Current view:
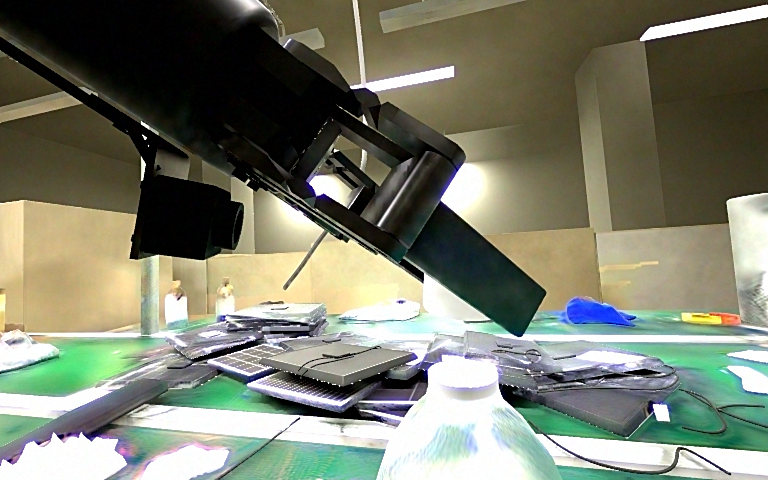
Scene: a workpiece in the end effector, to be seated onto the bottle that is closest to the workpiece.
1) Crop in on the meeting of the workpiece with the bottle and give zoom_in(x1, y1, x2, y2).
zoom_in(400, 250, 540, 390)
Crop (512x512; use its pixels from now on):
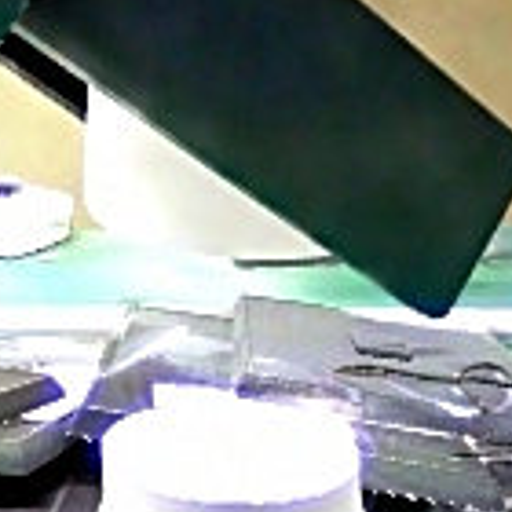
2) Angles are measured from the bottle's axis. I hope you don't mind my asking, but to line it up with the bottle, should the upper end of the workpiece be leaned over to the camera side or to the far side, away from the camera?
Far side
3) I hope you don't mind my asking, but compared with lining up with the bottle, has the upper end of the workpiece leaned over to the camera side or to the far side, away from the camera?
Camera side
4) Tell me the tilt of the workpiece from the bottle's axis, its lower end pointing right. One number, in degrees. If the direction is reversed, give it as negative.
-4
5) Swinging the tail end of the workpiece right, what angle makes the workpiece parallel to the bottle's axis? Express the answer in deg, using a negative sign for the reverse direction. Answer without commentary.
-4
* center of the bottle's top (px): (226, 447)
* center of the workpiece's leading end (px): (230, 210)
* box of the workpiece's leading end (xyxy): [86, 172, 384, 261]
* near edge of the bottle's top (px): (229, 502)
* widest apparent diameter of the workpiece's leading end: 299 px
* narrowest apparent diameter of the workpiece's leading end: 86 px
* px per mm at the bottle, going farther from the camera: 3.2
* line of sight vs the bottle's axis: 69°
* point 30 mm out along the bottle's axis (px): (208, 197)
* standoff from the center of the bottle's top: 0.028 m
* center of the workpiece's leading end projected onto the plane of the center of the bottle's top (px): (246, 441)
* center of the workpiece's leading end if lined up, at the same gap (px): (209, 213)
